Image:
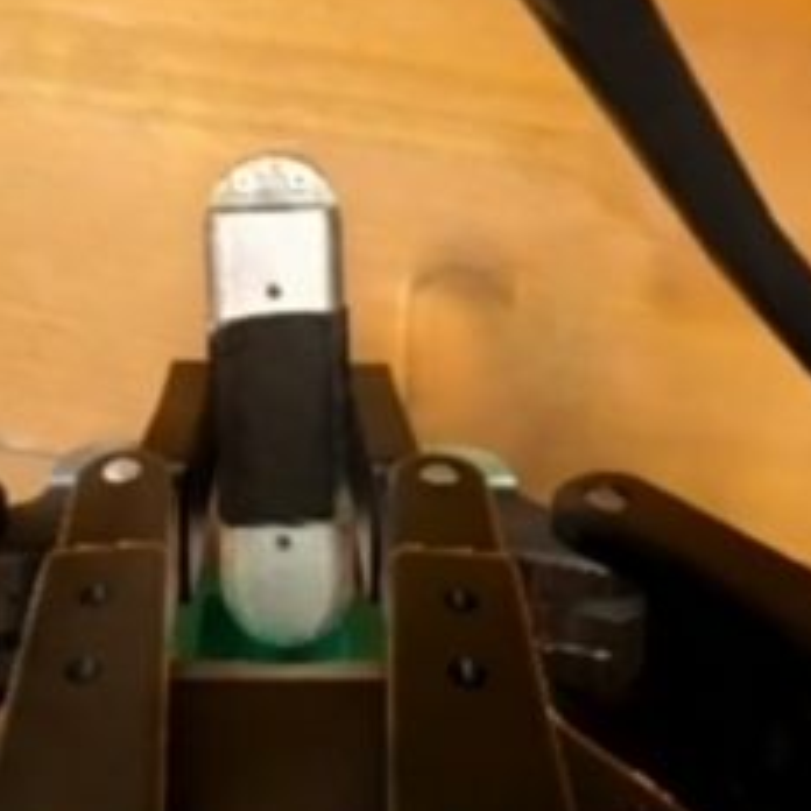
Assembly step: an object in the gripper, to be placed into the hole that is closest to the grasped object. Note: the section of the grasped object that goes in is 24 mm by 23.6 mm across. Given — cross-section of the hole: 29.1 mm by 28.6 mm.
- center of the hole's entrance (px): (274, 665)
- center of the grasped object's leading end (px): (289, 612)
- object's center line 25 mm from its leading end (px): (284, 488)
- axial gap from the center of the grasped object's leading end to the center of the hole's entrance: 4 mm
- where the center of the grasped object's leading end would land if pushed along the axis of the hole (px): (286, 626)
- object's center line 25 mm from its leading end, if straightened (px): (313, 507)

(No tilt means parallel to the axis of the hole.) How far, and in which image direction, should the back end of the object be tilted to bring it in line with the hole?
14° to the right

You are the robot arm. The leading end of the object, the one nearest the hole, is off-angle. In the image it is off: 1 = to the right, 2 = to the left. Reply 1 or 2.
1

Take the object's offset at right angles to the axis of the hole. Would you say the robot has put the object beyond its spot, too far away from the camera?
Yes

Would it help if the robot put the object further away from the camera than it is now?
No

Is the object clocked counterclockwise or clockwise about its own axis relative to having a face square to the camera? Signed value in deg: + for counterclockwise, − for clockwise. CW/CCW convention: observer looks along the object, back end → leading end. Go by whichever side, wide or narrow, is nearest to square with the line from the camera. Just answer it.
-1

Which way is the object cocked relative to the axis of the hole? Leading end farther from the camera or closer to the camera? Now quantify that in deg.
10 degrees closer
